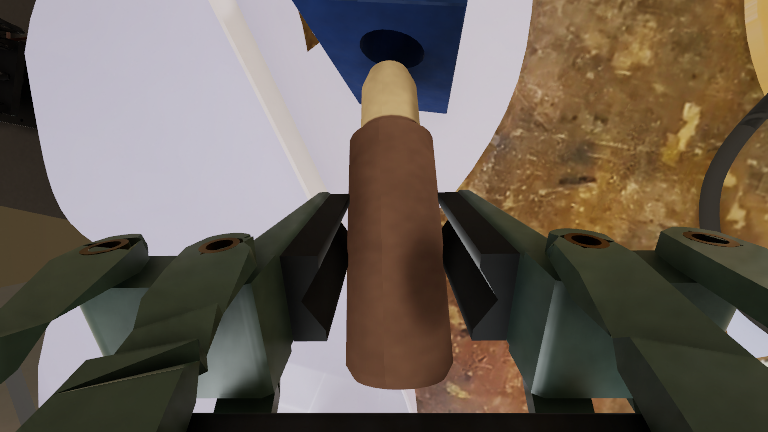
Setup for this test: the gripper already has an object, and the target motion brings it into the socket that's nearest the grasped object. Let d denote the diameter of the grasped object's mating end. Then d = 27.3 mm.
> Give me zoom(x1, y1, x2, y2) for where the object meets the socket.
zoom(250, 0, 590, 340)
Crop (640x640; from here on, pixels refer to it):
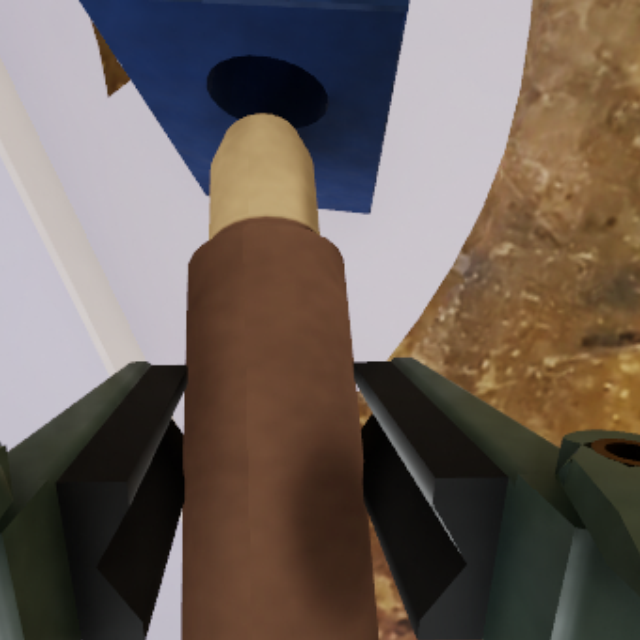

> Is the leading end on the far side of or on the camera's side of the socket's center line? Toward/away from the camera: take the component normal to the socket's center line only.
Far side

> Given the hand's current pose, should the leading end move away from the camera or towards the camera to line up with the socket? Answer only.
Towards

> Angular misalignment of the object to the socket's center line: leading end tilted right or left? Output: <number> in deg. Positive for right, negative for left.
-10

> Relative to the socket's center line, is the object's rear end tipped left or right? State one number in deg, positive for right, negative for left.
10

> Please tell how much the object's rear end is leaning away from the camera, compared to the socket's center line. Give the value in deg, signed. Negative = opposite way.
-20

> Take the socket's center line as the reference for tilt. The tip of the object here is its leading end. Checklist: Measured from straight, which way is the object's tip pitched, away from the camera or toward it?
The tip is pitched 20° away from the camera.
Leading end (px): [260, 141]
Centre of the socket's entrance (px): [267, 96]
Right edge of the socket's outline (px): [327, 109]
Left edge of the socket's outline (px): [205, 83]
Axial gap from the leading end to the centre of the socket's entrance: 8.5 mm
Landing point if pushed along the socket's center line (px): [266, 105]
